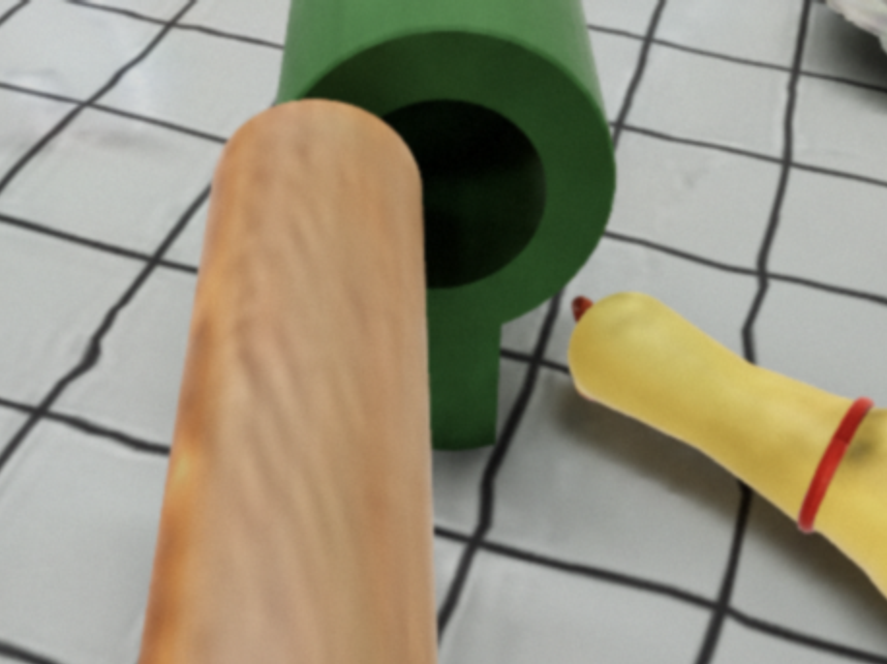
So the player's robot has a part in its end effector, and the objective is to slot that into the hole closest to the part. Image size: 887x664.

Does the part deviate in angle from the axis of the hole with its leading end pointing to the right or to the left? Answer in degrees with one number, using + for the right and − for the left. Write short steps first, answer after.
Leading end at (317, 191)
50 mm back along its center line: (299, 484)
If it were straight, that would be at (291, 473)
The difference has a component of 7.8 px to the right
At about 10.24 px/mm, that's 7.8 / 10.24 = 0.8 mm
Its tail end leans asin(0.8 / 50) = 1° that way, so its leading end points to the left
Final answer: -1
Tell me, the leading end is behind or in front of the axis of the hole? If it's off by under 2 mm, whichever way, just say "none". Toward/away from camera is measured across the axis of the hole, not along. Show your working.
Leading end at (317, 191), hole at (438, 200)
Gap along the axis ≈ 14.0 mm
Pushed straight in, it lands at (322, 133)
Its miss has a component of 64.7 px toward the viewer
Scale that way ≈ 6.69 px/mm
Offset = 64.7 / 6.69 = 9.7 mm
Final answer: In front
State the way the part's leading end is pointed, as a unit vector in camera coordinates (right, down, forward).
[0.03, -0.77, 0.64]
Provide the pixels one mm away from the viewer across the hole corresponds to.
6.4
